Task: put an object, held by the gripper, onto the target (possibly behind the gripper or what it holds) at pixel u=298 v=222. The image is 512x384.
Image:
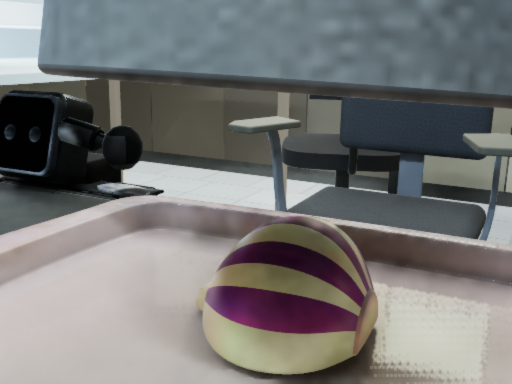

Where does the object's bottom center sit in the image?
(308, 95)
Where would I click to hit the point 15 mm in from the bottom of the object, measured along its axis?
(313, 32)
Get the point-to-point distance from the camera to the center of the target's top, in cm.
15.6 cm
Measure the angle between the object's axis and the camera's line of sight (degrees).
90°
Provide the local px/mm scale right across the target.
3.8
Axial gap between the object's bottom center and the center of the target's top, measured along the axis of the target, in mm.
33.1 mm
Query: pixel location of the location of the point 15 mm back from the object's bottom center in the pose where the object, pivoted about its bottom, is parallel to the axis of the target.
(310, 32)
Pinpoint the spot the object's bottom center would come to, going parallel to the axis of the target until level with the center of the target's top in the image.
(303, 224)
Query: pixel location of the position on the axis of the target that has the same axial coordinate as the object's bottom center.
(302, 94)
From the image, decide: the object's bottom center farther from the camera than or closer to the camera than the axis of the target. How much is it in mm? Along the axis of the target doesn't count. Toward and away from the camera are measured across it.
Closer, 1.3 mm
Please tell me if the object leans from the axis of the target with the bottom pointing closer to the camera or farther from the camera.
Closer
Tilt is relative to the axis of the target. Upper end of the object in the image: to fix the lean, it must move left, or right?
left
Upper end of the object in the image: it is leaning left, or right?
right
